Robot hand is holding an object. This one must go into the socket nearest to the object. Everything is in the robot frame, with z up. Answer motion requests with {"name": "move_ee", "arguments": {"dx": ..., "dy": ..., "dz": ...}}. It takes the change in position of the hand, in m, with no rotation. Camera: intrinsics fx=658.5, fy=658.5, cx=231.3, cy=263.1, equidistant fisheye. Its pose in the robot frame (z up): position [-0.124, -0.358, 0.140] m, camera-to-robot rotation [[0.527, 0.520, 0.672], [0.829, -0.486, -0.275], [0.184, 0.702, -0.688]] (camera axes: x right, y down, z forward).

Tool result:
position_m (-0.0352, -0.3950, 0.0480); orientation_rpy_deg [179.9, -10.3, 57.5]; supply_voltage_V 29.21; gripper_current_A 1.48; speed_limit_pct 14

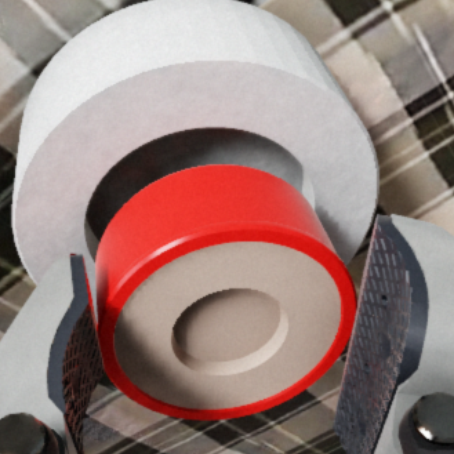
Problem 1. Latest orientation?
[179.9, -10.3, 57.5]

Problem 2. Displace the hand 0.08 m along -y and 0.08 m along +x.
{"name": "move_ee", "arguments": {"dx": 0.0800, "dy": -0.0800, "dz": 0.0000}}

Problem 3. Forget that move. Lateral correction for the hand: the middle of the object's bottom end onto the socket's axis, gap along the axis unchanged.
{"name": "move_ee", "arguments": {"dx": -0.0054, "dy": 0.0023, "dz": 0.0000}}
